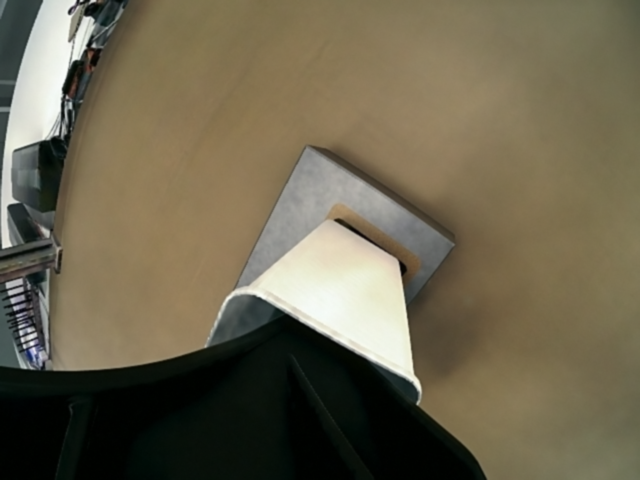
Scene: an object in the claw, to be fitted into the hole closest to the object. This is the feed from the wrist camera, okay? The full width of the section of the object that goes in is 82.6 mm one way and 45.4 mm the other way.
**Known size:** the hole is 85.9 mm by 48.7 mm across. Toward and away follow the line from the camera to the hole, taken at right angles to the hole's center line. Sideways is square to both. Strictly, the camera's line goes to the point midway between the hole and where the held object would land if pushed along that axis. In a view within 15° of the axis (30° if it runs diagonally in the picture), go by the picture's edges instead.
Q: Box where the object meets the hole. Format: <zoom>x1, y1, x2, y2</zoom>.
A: <zoom>150, 120, 440, 410</zoom>
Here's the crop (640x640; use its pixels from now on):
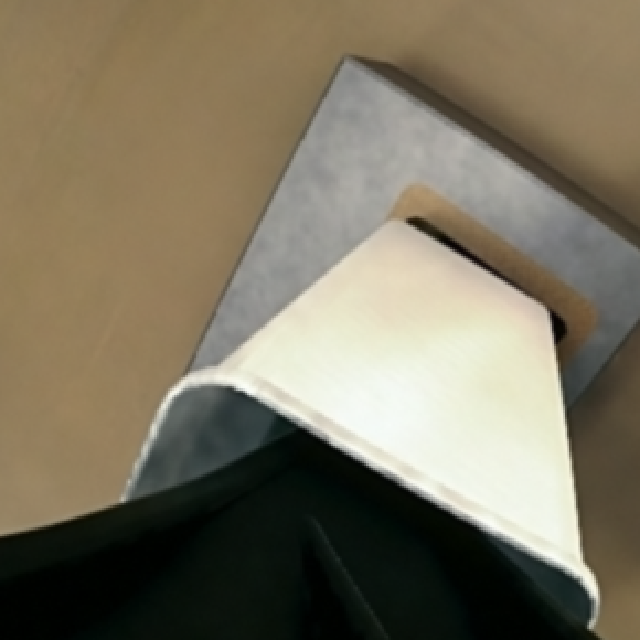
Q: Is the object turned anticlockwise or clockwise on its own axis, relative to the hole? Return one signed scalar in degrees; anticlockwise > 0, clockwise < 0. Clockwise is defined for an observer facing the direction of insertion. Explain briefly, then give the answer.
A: Across its leading end, its midline runs from (314, 347) to (464, 436)
Matched to the hole, that would run from (315, 346) to (463, 437)
So it's rolled about 1° anticlockwise
Answer: 1
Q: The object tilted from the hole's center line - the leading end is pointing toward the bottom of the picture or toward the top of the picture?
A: up
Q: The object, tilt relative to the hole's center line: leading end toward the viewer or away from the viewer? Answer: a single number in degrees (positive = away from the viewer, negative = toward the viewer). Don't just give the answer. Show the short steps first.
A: Leading end at (389, 393)
30 mm back along its center line: (361, 456)
If it were straight, that would be at (336, 441)
The difference has a component of 6.0 px toward the viewer
At about 3.71 px/mm, that's 6.0 / 3.71 = 1.6 mm
Its back end leans asin(1.6 / 30) = 3° that way, so its leading end points away from the viewer
Answer: 3
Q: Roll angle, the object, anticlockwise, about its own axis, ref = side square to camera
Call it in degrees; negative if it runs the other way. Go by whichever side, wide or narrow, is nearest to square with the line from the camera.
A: -8
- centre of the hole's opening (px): (402, 396)
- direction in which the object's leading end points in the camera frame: [0.22, -0.29, 0.93]
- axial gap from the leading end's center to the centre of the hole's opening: 7.6 mm
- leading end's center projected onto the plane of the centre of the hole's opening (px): (400, 382)
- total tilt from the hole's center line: 12°
